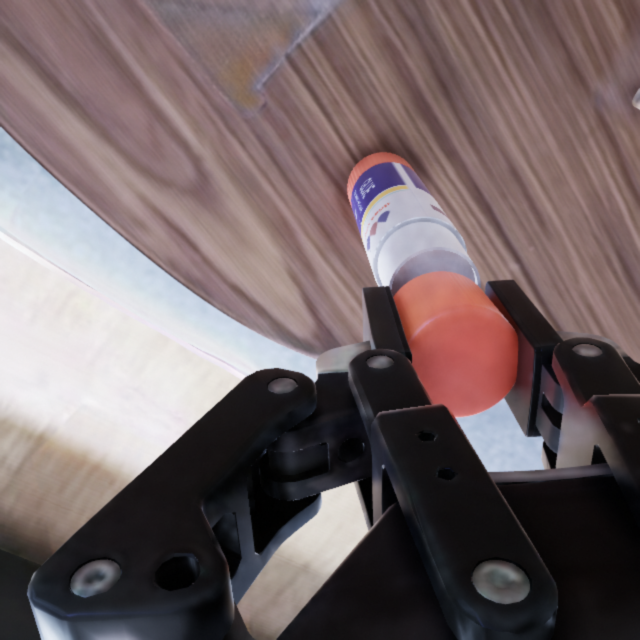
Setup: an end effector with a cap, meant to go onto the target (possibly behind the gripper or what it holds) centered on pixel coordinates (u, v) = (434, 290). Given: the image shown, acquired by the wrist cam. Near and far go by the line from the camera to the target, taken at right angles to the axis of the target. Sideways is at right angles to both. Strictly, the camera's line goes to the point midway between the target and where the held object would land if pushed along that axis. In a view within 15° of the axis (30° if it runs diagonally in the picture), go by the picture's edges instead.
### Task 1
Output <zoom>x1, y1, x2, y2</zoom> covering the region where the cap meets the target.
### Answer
<zoom>350, 200, 580, 430</zoom>
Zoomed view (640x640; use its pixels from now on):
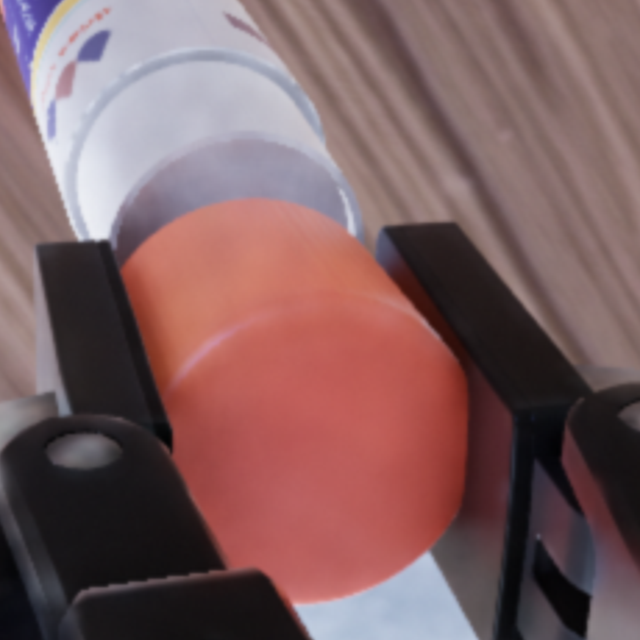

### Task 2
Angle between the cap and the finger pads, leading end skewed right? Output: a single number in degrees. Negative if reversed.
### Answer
-1

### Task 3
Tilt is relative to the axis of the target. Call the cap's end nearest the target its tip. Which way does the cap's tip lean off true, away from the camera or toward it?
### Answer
Away

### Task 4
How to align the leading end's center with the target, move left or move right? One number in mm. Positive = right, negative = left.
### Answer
3

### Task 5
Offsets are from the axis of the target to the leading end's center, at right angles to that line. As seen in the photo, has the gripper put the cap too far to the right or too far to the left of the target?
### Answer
It has put it too far to the left.

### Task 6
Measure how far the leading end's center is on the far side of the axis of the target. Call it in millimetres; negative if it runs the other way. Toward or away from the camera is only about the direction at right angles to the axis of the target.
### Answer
5

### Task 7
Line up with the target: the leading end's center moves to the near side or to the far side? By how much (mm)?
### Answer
near side, 5 mm

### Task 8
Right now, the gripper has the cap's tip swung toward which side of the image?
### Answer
Left

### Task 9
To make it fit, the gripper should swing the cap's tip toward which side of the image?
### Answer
Right

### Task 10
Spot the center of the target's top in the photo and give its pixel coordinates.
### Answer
[235, 253]

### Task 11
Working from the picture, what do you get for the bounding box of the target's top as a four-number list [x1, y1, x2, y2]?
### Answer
[105, 130, 364, 368]

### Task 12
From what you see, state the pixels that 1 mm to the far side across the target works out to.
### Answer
9.7

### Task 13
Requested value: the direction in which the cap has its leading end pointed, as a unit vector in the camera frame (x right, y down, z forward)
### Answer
[-0.05, -0.35, 0.93]

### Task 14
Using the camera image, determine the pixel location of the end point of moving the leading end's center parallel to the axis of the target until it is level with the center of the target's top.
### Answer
[229, 311]

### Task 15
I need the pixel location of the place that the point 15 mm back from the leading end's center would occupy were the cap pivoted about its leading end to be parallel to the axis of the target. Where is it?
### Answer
[281, 422]

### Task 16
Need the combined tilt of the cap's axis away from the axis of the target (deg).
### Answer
6 deg
